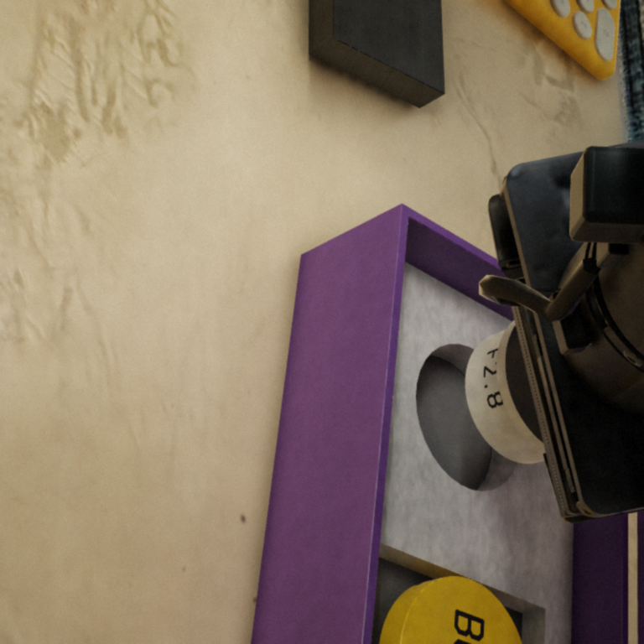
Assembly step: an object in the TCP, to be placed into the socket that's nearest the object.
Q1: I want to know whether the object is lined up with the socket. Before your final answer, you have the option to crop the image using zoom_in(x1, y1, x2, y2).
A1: zoom_in(370, 280, 620, 530)
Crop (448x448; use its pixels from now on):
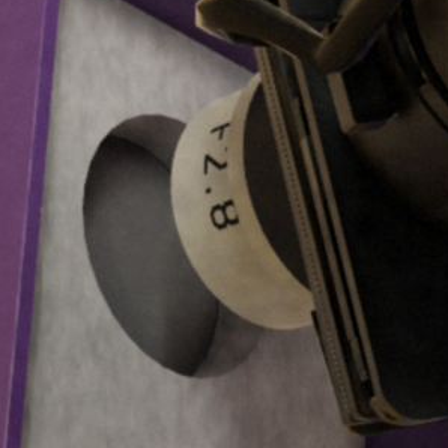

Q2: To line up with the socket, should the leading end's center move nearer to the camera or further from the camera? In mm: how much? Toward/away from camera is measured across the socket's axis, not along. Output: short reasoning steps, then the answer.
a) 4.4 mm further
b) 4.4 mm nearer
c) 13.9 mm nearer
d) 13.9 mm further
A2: Leading end at [263, 211], socket at [179, 244]
Gap along the axis ≈ 27.4 mm
Pushed straight in, it lands at [165, 244]
Its miss has a component of 13.4 px nearer to the camera
Scale that way ≈ 3.06 px/mm
Offset = 13.4 / 3.06 = 4.4 mm
=> a

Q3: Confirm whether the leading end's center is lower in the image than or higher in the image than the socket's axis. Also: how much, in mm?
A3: 1.0 mm higher

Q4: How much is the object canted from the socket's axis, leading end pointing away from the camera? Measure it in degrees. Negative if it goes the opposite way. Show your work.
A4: If it were straight, the object would be seen about 52° from end-on
It's seen about 44° from end-on
Its back end leans 52 - 44 = 8° nearer to the camera, so its leading end points further from the camera
=> 8
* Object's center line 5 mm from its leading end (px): [279, 205]
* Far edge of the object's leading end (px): [343, 183]
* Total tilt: 8 degrees
